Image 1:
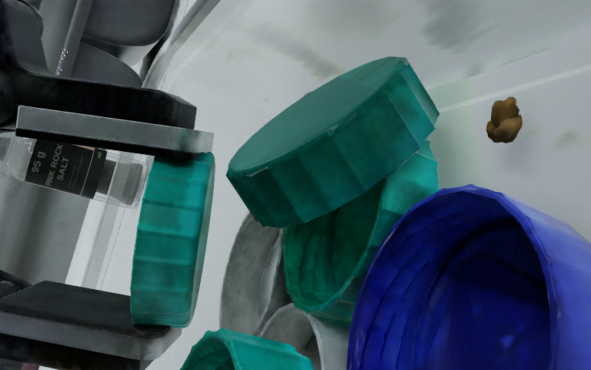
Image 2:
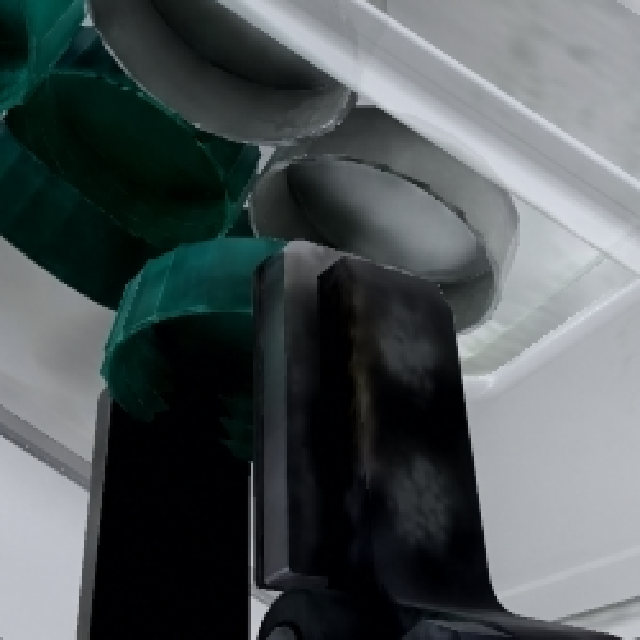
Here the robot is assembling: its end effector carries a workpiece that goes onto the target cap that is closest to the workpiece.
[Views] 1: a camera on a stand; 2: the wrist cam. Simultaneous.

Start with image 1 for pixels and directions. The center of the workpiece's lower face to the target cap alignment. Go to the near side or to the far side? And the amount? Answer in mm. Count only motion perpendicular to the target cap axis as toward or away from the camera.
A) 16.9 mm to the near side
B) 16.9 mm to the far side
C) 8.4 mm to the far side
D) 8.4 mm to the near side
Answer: C

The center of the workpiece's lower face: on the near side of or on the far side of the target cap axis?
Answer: Near side

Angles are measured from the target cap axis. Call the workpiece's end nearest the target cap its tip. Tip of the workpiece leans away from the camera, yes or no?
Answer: No

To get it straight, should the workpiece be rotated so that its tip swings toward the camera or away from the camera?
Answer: Away from the camera

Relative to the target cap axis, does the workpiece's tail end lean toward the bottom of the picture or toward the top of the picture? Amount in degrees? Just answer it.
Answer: Down, 6.5°

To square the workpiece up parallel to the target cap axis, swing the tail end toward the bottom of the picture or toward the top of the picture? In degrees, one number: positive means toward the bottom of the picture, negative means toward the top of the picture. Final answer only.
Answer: -6.5
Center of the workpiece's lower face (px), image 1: [203, 239]
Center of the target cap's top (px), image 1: [247, 272]
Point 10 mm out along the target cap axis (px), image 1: [209, 262]
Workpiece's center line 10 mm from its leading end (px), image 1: [159, 233]
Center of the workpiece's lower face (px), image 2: [266, 317]
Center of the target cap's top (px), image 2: [369, 254]
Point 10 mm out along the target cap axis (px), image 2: [343, 308]
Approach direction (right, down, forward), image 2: [0.38, -0.65, 0.66]
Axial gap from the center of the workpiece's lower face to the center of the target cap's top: 14.9 mm
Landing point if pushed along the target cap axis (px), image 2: [307, 239]
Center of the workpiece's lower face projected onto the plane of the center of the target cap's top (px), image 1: [263, 254]
